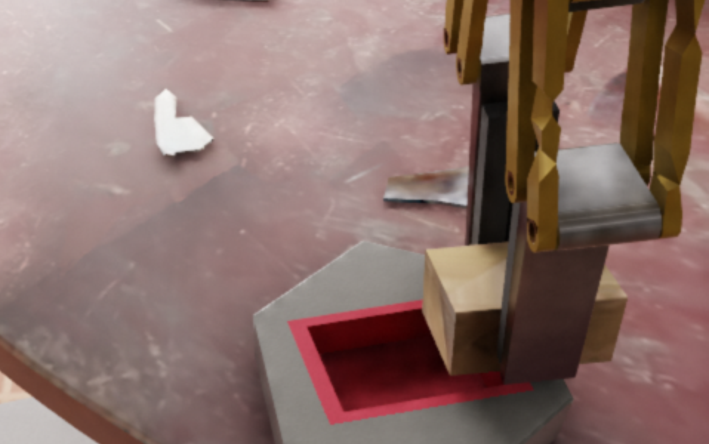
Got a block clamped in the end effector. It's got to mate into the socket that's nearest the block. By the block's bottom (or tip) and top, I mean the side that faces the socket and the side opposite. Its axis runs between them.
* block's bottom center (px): (512, 335)
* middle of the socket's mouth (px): (405, 354)
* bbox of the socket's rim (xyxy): [306, 302, 511, 411]
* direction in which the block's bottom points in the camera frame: [0.10, 0.74, 0.66]
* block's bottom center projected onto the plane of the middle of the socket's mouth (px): (508, 347)
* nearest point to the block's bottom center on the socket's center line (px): (407, 342)

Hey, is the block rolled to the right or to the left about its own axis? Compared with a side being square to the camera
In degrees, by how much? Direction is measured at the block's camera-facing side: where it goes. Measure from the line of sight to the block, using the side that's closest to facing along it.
right, 20°

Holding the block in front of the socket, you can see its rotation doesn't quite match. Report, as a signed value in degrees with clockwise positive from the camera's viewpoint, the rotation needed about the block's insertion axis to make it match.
-8 degrees

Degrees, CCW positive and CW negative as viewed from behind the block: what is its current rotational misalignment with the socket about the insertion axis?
-8°

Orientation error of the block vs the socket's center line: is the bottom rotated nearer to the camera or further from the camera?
nearer

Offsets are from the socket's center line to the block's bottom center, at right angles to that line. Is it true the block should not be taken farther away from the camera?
Yes

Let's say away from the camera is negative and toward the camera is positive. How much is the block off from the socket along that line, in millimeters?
-13 mm

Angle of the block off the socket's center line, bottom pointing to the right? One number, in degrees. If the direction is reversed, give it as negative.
6
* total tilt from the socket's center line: 7°
